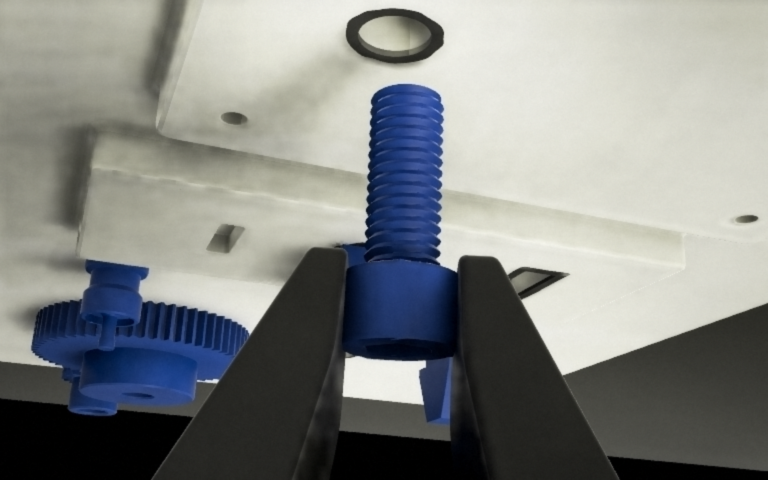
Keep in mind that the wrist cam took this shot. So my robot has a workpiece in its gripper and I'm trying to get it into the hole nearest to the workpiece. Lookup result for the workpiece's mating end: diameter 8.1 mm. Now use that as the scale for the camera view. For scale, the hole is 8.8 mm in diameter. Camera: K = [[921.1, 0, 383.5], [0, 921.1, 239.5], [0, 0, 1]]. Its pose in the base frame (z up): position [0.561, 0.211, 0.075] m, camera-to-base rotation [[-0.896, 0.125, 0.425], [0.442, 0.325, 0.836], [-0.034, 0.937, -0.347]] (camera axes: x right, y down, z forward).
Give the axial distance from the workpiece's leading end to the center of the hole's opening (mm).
10.6

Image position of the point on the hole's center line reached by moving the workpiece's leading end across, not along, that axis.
[392, 115]

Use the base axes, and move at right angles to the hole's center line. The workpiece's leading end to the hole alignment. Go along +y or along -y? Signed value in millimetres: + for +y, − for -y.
2.6

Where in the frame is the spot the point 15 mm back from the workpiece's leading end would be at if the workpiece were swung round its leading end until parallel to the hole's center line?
[403, 225]

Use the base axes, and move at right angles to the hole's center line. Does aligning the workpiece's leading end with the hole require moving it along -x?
No

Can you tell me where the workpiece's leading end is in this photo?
[407, 100]

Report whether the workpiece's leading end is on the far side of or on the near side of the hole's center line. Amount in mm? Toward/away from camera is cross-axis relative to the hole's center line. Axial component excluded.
3.7 mm to the near side

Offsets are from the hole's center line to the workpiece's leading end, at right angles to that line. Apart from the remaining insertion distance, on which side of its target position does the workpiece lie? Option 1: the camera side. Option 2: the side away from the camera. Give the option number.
1

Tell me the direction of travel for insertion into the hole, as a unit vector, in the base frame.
[0.00, 0.00, -1.00]

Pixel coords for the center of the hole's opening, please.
[394, 36]

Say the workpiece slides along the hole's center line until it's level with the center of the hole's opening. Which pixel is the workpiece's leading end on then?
[409, 19]

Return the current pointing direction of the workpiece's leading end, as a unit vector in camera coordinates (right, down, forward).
[0.04, -0.96, 0.29]

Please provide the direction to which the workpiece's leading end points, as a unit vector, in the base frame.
[-0.03, -0.05, -1.00]

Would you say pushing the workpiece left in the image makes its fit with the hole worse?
No

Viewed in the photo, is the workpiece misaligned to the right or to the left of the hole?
Right

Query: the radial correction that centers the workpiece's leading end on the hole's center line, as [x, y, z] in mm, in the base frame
[3.1, 2.6, 0.0]

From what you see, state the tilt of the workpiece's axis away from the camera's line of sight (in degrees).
64

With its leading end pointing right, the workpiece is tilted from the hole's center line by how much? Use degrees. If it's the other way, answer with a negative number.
0

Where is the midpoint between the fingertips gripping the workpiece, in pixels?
[414, 266]

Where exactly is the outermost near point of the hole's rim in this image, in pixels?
[395, 15]

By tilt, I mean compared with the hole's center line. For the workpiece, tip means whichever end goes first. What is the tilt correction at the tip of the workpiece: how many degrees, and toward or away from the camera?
3° away from the camera

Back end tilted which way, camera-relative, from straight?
Away from the camera.

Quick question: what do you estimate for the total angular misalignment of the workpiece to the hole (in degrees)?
3
